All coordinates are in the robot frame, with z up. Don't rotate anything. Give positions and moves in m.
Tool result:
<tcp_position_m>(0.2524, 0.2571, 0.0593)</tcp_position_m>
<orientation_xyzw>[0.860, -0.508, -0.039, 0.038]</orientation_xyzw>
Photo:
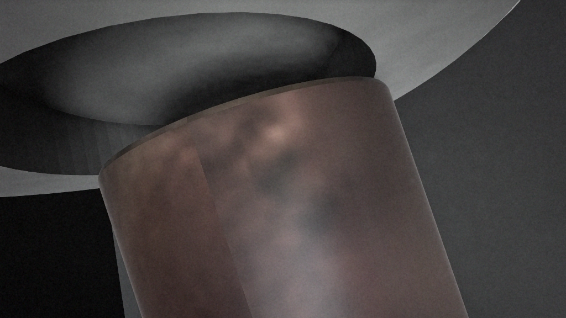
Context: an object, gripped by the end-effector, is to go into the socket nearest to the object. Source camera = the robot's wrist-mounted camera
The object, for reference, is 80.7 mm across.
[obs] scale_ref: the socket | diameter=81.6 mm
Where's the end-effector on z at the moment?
0.0593
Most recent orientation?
[0.860, -0.508, -0.039, 0.038]
